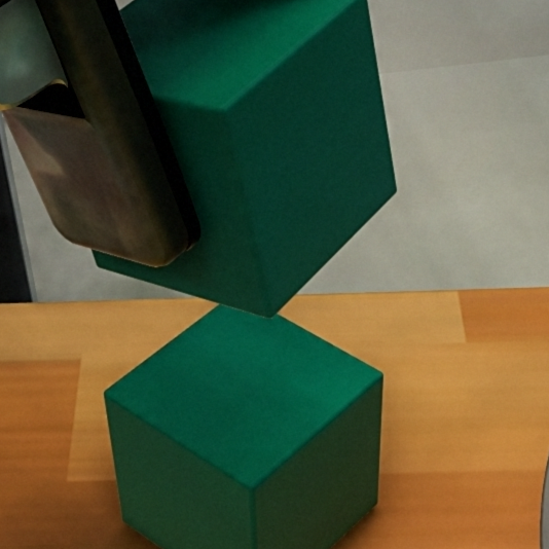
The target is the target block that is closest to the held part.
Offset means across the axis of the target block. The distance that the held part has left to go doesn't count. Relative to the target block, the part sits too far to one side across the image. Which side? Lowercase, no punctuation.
right
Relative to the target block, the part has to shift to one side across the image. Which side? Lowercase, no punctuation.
left
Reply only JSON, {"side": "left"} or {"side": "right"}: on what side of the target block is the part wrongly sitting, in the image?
{"side": "right"}
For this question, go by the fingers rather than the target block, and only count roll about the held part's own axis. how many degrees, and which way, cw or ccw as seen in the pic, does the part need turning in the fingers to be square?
5° cw
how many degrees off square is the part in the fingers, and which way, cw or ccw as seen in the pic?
5° ccw
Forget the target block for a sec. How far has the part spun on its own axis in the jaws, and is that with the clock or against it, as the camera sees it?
5 degrees against the clock
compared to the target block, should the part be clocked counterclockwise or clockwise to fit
clockwise
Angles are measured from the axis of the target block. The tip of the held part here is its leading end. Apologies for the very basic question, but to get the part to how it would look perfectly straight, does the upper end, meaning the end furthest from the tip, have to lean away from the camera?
No
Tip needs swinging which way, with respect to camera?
Away from the camera.
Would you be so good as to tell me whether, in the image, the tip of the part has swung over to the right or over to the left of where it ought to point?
It has swung 9° over to the right.
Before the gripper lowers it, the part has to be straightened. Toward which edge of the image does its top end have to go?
Right
